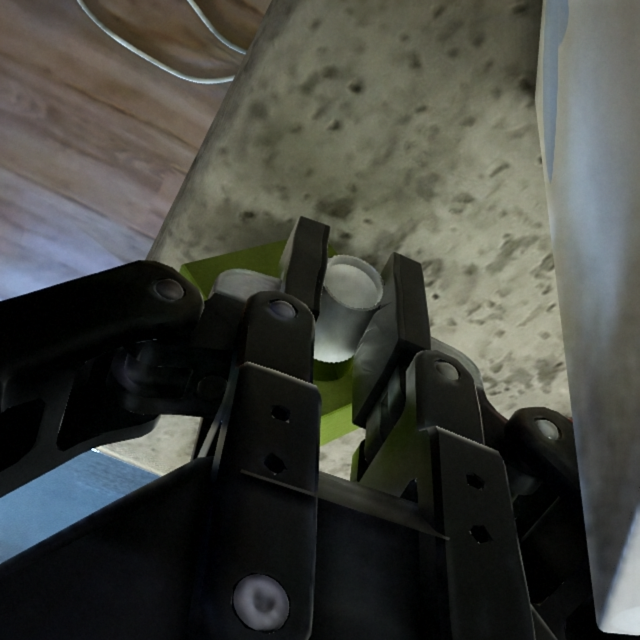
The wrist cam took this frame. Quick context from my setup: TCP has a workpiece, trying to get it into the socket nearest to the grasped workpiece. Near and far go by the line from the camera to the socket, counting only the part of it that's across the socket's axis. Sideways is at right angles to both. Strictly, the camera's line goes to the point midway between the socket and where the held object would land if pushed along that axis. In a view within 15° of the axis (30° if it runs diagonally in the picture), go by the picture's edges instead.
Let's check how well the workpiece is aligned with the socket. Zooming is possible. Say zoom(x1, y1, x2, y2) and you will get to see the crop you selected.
zoom(200, 240, 410, 450)
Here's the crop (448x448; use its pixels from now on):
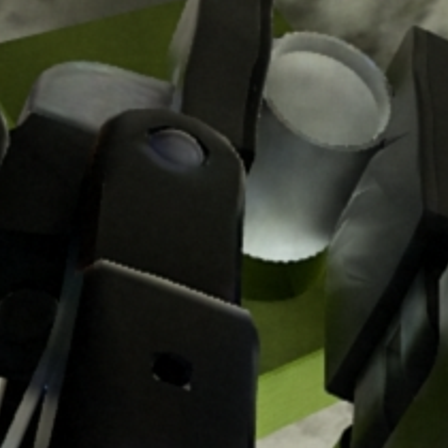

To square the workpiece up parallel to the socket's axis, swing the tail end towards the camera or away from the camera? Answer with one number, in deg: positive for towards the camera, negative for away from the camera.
-4

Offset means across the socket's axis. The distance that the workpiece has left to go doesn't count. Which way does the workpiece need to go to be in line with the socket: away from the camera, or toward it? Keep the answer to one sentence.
It needs to go away from the camera.

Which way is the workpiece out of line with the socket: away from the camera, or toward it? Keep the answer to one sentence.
It is out of line toward the camera.

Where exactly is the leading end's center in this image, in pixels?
(262, 192)

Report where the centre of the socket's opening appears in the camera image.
(244, 227)

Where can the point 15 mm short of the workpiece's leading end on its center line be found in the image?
(314, 108)

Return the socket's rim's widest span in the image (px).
182 px

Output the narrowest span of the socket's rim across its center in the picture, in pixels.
131 px

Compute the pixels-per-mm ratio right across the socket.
9.0

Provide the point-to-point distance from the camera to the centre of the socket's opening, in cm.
17.2 cm

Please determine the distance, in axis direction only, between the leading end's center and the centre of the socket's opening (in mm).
8.9 mm

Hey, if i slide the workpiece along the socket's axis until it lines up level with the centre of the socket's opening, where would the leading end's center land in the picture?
(234, 241)
